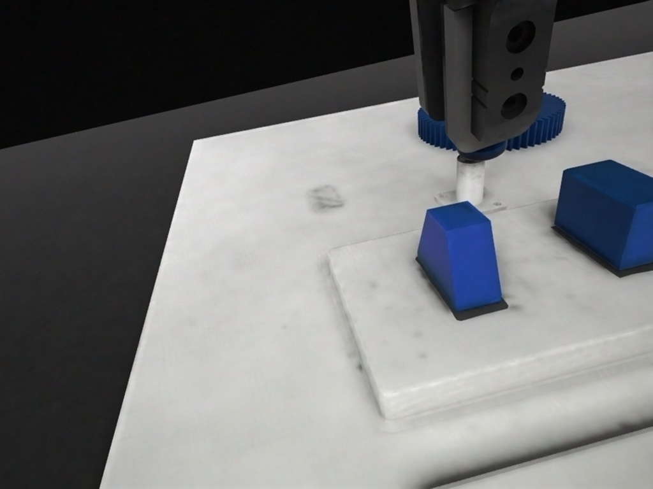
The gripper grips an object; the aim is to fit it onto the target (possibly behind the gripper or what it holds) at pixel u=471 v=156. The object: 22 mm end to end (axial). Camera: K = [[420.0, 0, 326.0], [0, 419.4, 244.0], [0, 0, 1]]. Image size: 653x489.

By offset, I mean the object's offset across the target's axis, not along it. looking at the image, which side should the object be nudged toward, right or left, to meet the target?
left
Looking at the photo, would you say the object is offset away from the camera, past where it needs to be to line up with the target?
Yes
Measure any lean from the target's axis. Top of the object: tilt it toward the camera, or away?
Away
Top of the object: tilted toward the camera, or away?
Toward
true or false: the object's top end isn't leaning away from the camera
true
